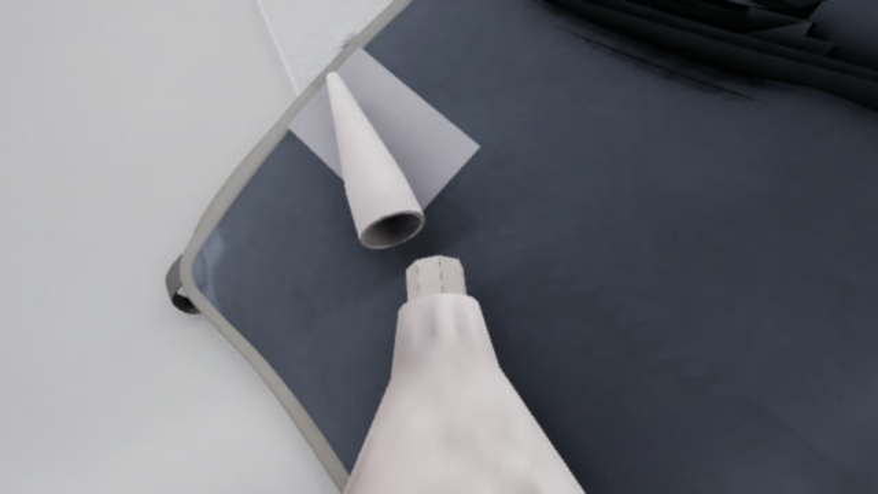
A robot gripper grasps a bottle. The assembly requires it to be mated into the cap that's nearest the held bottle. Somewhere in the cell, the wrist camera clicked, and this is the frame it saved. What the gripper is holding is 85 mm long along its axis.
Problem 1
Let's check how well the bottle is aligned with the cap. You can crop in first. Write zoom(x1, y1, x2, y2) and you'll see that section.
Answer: zoom(270, 134, 630, 494)
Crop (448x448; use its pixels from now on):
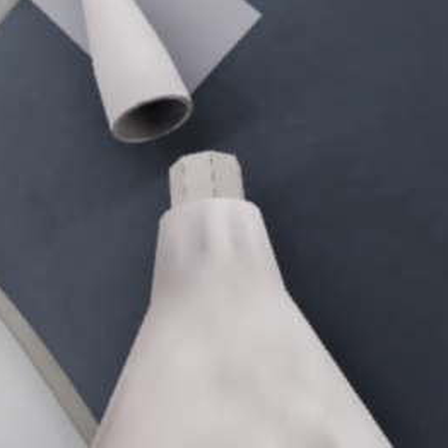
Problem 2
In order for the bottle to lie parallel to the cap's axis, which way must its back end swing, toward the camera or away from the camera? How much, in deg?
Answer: 7° away
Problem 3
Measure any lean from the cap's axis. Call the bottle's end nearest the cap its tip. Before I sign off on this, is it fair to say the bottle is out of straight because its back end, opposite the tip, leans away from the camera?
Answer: No
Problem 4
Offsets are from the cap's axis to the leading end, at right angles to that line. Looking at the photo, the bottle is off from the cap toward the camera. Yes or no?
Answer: Yes
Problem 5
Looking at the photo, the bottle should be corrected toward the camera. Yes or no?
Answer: No
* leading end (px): (205, 168)
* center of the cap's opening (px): (153, 119)
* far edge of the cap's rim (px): (160, 134)
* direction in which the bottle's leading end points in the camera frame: [-0.10, -0.87, 0.49]
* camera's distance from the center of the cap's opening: 9.4 cm
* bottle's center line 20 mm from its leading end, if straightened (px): (253, 282)
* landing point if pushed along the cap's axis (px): (176, 100)
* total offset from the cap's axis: 6.4 mm
